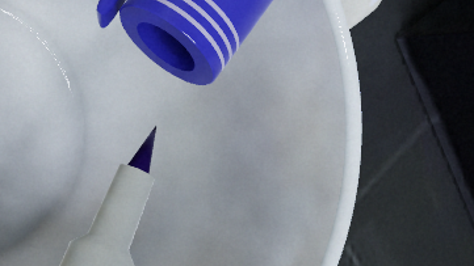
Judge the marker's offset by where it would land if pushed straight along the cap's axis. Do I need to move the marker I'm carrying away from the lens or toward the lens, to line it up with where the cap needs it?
I need to move it away from the lens.
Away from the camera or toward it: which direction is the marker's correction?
Away from the camera.
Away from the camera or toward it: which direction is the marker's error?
Toward the camera.
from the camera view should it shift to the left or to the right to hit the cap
to the left
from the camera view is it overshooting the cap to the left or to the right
to the right
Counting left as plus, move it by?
6.0 mm
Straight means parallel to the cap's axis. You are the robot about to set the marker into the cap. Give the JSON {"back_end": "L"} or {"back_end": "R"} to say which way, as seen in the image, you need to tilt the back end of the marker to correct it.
{"back_end": "L"}
